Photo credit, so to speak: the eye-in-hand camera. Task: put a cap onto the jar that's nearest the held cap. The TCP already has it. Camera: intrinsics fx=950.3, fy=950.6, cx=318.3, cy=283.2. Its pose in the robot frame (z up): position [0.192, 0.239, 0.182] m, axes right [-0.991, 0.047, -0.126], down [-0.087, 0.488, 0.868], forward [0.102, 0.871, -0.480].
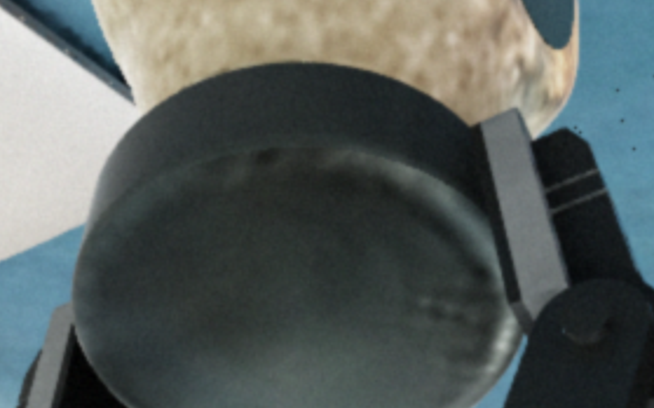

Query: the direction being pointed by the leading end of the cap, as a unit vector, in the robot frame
[0.15, 0.29, -0.94]
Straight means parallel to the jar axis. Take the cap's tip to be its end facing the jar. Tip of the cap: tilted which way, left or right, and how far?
6° to the left
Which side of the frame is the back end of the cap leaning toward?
Right
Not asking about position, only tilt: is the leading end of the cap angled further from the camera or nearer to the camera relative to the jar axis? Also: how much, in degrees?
Further, 18 degrees
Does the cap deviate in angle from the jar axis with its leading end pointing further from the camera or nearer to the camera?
Further
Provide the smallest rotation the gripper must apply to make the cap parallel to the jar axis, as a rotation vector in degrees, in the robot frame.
[-17, 9, 0]
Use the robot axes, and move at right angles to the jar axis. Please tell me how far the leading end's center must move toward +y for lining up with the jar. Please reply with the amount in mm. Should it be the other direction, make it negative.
0
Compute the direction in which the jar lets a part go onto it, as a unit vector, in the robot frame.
[0.00, 0.00, -1.00]
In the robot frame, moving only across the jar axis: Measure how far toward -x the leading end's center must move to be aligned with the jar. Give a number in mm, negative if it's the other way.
0
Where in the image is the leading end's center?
[301, 244]
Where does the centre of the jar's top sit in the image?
[313, 174]
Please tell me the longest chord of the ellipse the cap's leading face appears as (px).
420 px
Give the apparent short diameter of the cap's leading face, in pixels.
318 px
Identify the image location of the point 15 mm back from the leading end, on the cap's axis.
[301, 312]
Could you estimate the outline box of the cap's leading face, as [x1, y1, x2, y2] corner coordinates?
[90, 60, 510, 380]
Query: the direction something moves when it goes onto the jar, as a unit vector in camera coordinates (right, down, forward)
[0.13, -0.87, 0.48]
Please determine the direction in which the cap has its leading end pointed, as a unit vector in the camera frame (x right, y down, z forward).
[-0.01, -0.69, 0.72]
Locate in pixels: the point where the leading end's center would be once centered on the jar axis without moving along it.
[302, 243]
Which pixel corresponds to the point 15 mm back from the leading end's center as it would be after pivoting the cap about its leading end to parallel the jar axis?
[288, 329]
